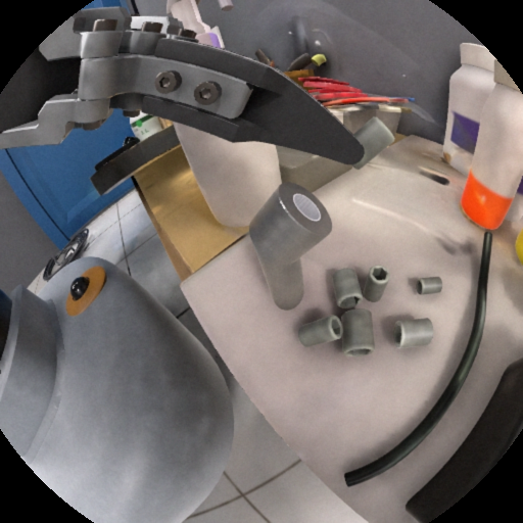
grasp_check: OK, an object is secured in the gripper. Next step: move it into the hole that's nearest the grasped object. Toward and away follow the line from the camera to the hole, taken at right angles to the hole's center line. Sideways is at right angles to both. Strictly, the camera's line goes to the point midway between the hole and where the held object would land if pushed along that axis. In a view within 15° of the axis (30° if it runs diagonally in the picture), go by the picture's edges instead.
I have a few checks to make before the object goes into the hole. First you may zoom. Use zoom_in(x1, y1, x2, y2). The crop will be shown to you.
zoom_in(260, 80, 430, 250)
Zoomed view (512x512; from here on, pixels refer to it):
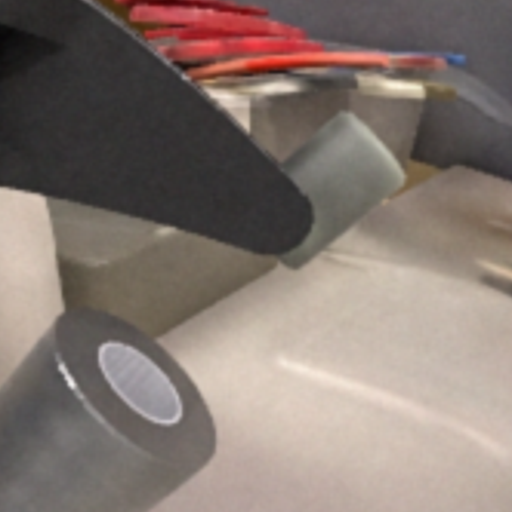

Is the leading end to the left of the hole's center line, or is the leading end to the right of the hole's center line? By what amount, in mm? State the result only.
1.6 mm left

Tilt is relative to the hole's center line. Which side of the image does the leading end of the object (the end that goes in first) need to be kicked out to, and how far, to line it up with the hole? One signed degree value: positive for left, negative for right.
-4.2°

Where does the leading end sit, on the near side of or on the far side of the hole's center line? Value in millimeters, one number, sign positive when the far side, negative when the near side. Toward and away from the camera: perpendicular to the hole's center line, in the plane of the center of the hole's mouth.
-1.7

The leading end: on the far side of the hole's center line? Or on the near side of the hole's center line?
Near side
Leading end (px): [264, 239]
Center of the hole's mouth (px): [141, 381]
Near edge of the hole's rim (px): [125, 398]
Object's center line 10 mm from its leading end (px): [331, 181]
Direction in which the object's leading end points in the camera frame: [-0.59, 0.46, 0.67]
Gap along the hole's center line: 24.2 mm
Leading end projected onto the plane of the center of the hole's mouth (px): [127, 376]
